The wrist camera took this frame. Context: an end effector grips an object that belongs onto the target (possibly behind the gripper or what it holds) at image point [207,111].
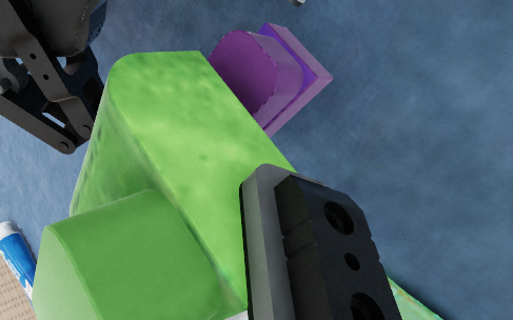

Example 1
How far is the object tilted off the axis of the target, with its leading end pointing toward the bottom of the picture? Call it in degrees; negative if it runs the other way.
-3
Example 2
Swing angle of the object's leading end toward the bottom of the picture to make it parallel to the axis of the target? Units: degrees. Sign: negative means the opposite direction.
3
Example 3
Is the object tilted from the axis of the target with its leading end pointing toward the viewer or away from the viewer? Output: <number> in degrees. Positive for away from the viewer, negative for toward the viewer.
-8
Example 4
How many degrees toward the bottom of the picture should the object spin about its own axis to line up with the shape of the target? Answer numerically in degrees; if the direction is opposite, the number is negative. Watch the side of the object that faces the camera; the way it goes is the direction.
1
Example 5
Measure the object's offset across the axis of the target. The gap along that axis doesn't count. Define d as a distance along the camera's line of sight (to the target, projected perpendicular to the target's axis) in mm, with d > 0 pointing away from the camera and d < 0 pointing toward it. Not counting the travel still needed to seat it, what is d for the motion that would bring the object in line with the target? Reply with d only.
6.2
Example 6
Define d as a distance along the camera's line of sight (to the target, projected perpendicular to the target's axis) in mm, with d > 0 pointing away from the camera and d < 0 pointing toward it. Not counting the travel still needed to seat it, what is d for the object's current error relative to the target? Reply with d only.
-6.2
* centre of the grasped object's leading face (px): [207, 188]
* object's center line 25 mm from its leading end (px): [150, 213]
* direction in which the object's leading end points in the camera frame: [0.75, -0.27, 0.60]
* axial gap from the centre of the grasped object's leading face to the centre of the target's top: 18.0 mm
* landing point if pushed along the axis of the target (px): [235, 177]
